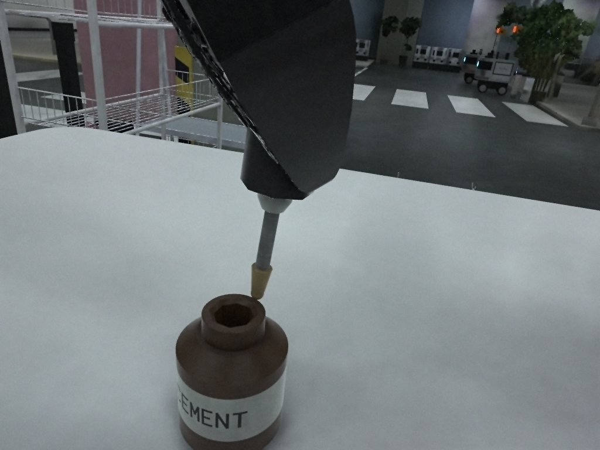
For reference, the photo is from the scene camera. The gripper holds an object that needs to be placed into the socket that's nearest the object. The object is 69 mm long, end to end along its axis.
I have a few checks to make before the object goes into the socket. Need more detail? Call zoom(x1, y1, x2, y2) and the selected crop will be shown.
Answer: zoom(180, 230, 310, 360)
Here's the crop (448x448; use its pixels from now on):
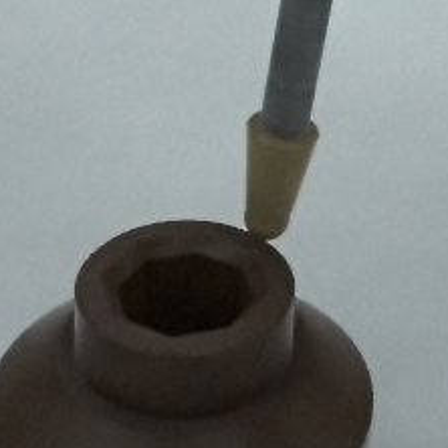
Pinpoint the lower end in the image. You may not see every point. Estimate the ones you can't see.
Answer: (263, 236)
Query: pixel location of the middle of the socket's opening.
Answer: (186, 281)
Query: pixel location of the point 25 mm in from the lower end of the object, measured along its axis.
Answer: (302, 24)
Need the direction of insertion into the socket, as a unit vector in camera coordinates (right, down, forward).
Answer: [-0.09, 0.90, 0.43]
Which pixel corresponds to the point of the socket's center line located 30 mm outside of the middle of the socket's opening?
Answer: (193, 15)
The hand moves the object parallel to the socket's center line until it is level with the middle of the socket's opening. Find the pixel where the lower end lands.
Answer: (263, 247)
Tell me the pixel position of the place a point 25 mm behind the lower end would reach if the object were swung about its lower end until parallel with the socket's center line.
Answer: (274, 22)
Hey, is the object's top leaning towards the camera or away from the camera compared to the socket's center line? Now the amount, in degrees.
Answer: Away, 1°
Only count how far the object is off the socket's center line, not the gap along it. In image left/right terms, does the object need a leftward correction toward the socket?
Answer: Yes
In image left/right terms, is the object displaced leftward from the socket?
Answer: No
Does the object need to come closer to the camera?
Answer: Yes.
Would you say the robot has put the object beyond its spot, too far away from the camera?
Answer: Yes
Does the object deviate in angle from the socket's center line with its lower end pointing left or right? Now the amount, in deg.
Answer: Left, 6°
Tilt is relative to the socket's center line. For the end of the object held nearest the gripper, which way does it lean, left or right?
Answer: right
